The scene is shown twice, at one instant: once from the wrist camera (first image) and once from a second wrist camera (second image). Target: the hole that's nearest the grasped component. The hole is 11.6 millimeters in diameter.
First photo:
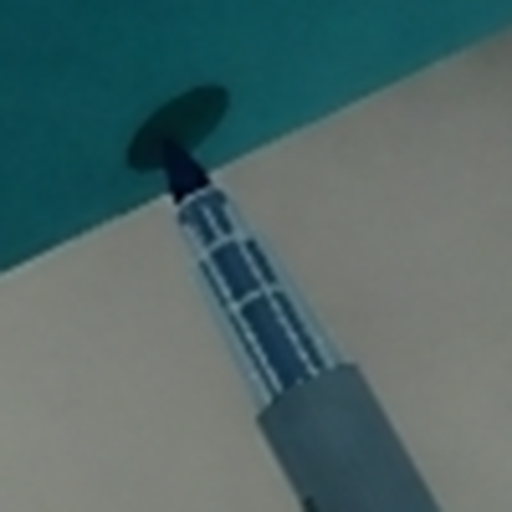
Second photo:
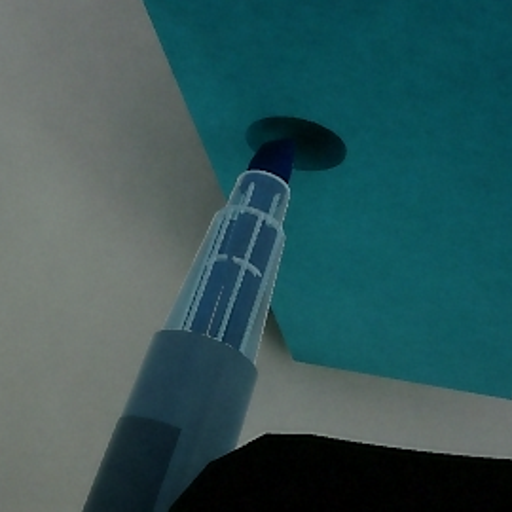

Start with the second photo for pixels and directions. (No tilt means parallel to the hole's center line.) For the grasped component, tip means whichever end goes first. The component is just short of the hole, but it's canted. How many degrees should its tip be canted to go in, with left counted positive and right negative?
+5°
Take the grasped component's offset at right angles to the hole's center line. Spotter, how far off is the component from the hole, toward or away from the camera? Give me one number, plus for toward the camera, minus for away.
+0.8 mm
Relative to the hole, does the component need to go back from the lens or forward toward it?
Back from the lens, 0.8 mm.
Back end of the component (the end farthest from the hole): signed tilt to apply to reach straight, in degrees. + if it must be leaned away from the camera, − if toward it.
5°
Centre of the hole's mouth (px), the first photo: (178, 129)
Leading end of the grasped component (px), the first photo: (167, 146)
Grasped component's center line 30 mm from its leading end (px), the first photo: (322, 421)
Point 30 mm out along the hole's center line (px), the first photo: (367, 383)
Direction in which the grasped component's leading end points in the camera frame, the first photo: [-0.49, -0.87, 0.11]
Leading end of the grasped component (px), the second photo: (280, 140)
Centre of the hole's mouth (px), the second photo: (295, 144)
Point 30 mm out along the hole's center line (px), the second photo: (237, 404)
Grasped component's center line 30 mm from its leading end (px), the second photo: (194, 386)
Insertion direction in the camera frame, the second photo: [0.26, -0.85, 0.46]
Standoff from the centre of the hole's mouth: 0.4 mm
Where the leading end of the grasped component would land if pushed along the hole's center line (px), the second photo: (280, 138)
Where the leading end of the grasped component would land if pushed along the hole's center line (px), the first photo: (165, 143)
